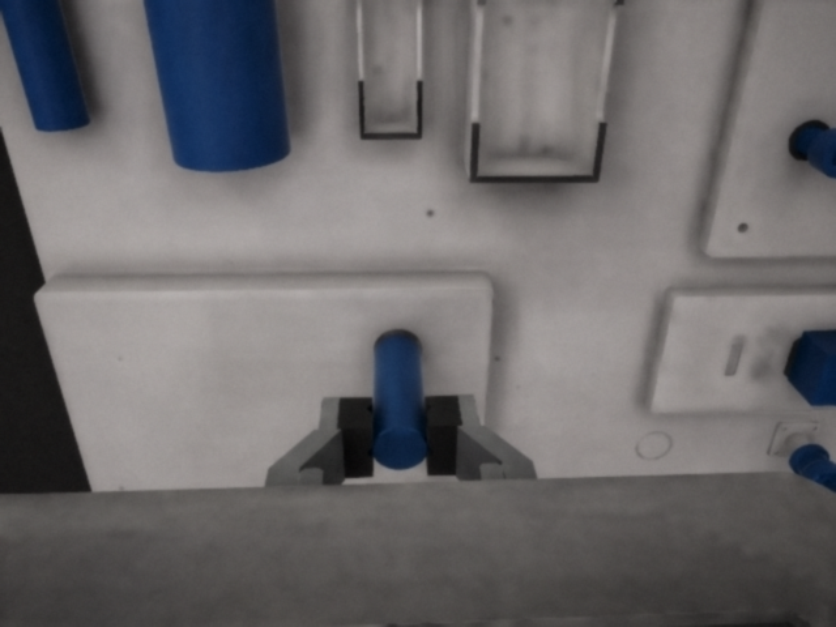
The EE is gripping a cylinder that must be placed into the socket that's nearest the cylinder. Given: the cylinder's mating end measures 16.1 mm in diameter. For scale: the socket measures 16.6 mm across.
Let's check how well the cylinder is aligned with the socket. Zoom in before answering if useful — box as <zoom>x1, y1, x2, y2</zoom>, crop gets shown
<zoom>310, 270, 510, 470</zoom>
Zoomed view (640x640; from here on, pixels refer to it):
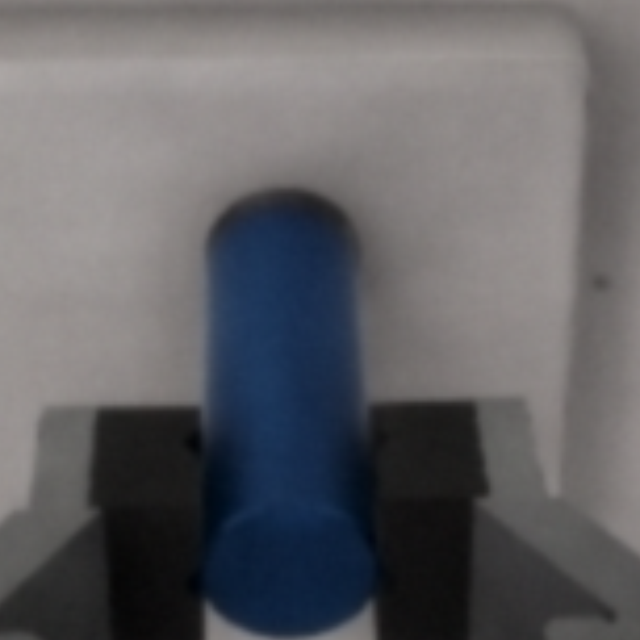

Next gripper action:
It's lined up and straight, so push it straight in.
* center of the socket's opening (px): x=283, y=255
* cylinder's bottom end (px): x=281, y=264
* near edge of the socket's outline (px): x=281, y=188
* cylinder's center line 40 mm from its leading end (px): x=289, y=506
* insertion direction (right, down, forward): [-0.04, -0.49, 0.87]
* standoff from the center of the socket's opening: 2.0 mm
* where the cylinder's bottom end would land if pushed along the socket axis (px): x=281, y=254
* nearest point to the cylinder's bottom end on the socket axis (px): x=283, y=266
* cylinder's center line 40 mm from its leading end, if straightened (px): x=286, y=500
